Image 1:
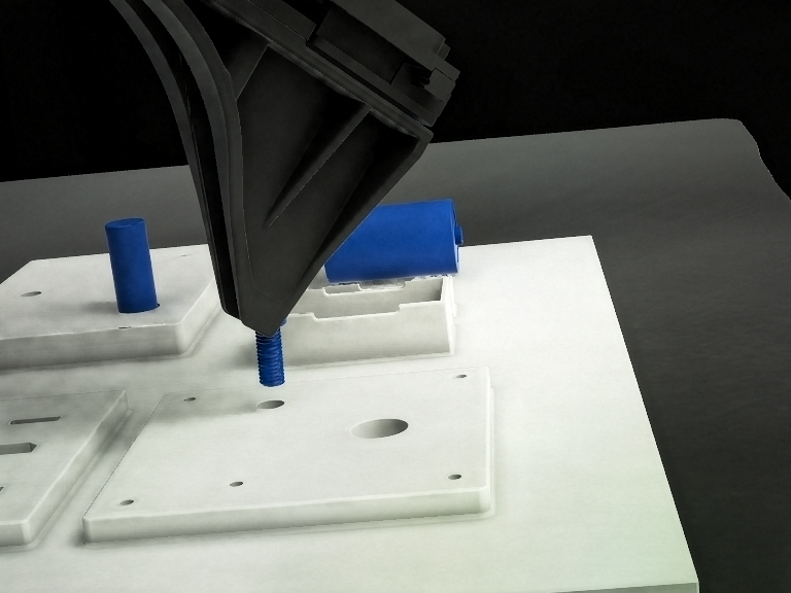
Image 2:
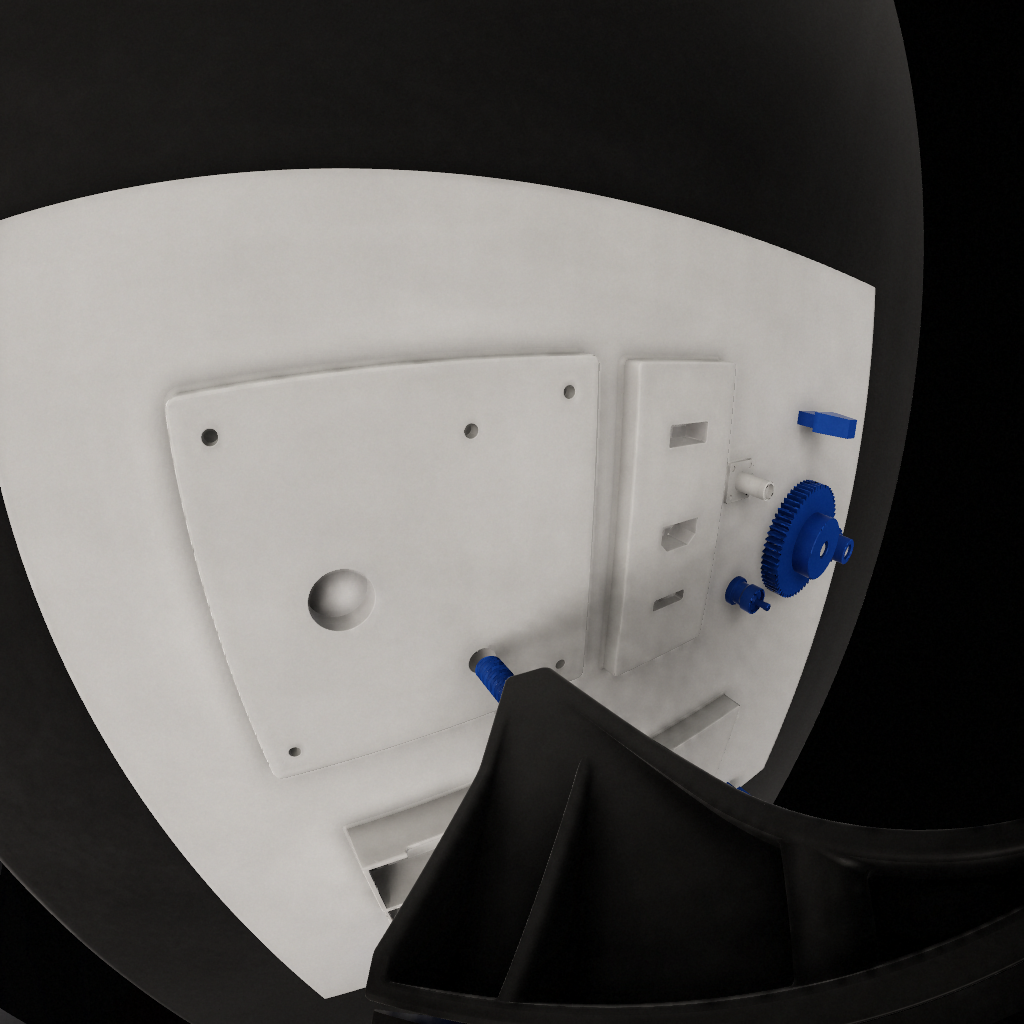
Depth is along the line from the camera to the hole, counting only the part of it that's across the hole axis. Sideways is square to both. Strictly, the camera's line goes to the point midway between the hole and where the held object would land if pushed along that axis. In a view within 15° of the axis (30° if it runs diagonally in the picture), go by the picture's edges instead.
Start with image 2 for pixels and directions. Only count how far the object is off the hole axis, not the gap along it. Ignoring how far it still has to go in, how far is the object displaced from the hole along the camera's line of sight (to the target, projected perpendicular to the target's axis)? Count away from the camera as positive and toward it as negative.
-5 mm

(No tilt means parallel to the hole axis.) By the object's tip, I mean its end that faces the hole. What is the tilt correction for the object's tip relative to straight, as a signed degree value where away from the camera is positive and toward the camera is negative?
-7.0°

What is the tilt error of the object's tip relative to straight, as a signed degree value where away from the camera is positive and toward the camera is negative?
+7.0°

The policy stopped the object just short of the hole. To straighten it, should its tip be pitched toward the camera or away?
Its tip should be pitched toward the camera.
